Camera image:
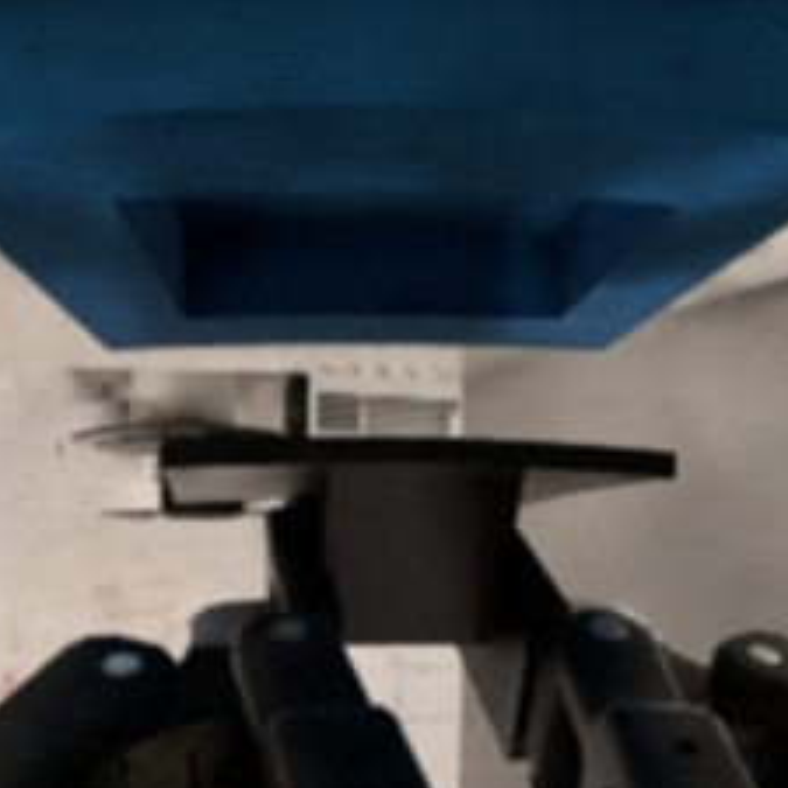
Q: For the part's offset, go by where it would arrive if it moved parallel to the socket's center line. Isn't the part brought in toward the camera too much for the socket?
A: No
